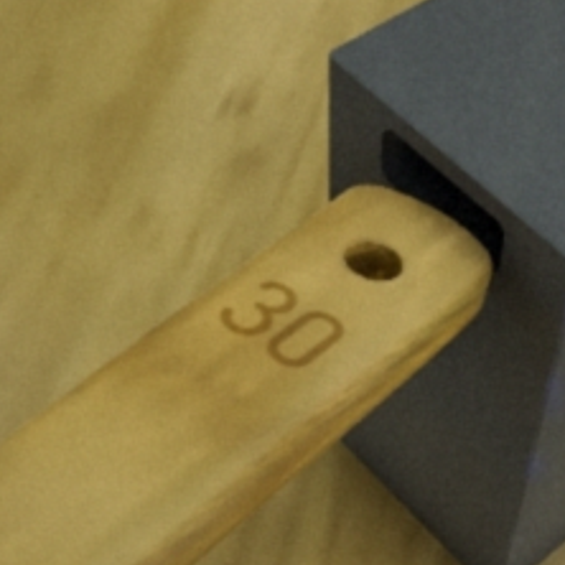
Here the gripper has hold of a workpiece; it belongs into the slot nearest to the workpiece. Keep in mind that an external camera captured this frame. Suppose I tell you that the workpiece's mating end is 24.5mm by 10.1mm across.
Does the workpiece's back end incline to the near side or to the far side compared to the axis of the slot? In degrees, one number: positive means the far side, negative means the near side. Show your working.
If it were straight, the workpiece would be seen about 62° from end-on
It's seen about 45° from end-on
Its back end leans 62 - 45 = 17° to the near side, so its leading end points to the far side
=> -17

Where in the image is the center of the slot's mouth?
(440,199)

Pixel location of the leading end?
(437,231)

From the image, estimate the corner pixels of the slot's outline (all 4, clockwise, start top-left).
(382,122), (506,228), (497,277), (380,174)

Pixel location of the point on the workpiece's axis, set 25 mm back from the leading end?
(331,317)

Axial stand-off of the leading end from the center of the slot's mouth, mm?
2.3 mm

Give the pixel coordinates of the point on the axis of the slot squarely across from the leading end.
(428,207)

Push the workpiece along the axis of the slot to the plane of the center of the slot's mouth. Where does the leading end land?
(449,223)
